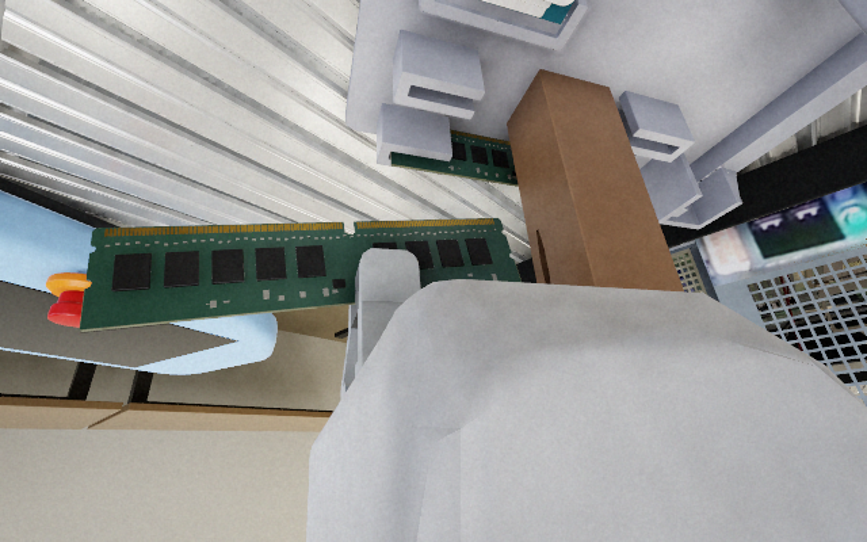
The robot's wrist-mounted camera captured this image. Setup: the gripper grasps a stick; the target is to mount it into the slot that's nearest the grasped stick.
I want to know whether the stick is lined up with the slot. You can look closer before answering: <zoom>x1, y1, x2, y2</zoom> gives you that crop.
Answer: <zoom>210, 60, 620, 470</zoom>
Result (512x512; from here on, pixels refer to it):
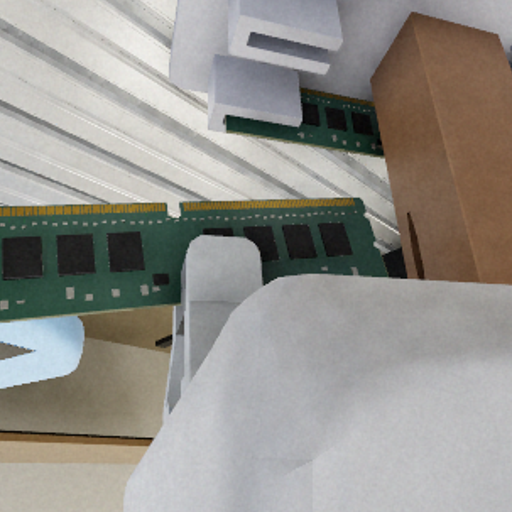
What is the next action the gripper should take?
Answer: Swing the stick's back end 8° up in the image and 5° away from the camera, pivoting on its leading end. Shift the stick 0.0032 m down in the image. Then slide it straight in.
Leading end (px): (374, 239)
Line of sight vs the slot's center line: 57°
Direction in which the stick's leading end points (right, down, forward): [0.93, -0.07, 0.36]
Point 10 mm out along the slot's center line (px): (389, 250)
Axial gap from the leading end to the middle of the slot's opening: 0.0159 m
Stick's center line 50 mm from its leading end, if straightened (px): (217, 222)
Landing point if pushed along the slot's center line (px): (418, 243)
